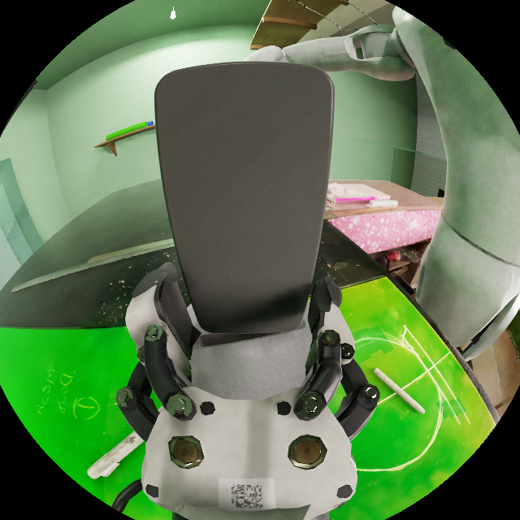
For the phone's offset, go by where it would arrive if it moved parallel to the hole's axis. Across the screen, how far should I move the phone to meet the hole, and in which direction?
4.6 mm to the left
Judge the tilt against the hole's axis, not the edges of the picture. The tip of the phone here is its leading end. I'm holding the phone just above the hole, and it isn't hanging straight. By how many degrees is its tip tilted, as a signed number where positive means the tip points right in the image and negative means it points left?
-3.4°
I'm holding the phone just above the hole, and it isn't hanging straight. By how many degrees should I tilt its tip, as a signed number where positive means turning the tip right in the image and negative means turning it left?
3.4°
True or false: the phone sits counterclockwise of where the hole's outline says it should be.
False.
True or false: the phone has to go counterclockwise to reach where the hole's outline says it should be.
True.
